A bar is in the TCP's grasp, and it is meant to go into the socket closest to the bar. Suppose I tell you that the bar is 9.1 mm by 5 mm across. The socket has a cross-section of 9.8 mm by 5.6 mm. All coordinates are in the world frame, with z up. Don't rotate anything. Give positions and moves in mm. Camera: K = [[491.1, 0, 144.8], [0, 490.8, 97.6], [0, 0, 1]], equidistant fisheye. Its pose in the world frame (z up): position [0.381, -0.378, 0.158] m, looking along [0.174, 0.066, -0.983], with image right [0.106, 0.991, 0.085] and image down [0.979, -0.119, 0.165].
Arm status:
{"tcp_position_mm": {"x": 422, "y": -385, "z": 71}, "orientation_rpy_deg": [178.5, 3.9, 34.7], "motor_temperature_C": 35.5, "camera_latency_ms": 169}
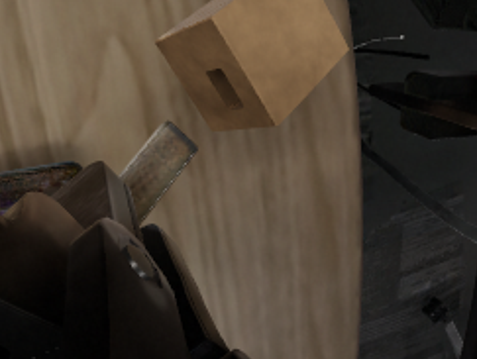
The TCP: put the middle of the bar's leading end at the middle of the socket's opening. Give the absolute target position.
{"x": 413, "y": -375, "z": 74}
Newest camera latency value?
169 ms
